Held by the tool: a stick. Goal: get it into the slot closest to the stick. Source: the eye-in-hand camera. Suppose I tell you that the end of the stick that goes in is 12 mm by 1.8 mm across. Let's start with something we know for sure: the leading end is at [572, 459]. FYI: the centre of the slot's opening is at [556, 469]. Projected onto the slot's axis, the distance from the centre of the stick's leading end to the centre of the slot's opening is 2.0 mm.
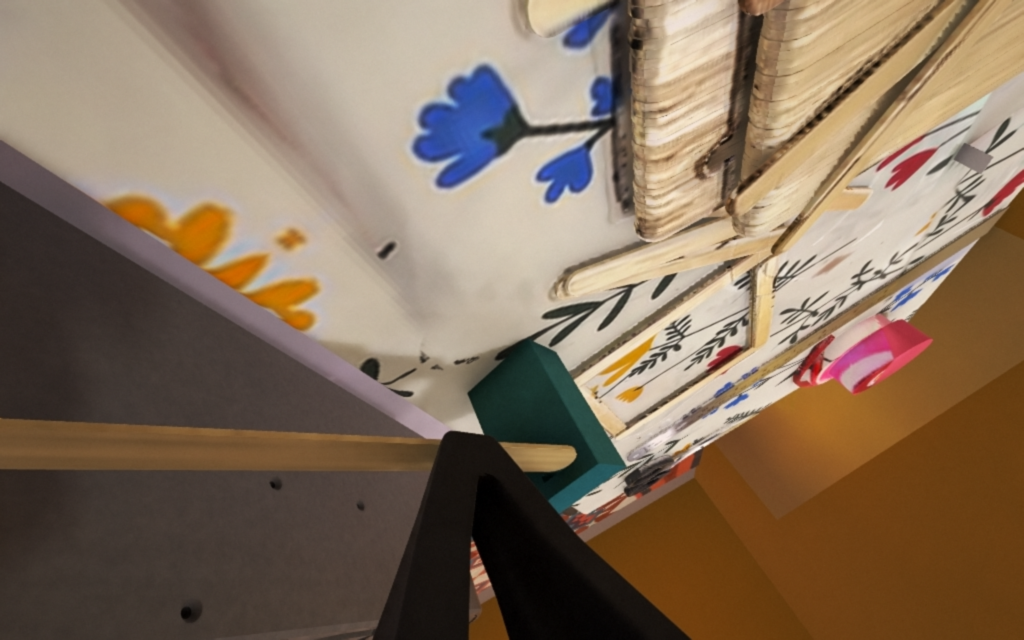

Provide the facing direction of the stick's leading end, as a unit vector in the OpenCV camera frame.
[0.84, 0.19, 0.51]
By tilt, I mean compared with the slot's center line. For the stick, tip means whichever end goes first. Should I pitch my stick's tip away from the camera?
Yes.
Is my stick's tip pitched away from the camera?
No.
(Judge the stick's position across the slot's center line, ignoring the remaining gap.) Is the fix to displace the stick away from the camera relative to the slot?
Yes
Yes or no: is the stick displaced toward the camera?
Yes
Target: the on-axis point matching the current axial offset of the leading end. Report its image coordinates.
[553, 469]
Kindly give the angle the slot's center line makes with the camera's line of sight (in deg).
31°
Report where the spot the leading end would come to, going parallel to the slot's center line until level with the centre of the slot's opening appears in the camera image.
[575, 459]
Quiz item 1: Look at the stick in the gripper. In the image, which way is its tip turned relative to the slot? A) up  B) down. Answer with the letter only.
A
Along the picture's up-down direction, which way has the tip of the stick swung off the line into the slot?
Upward
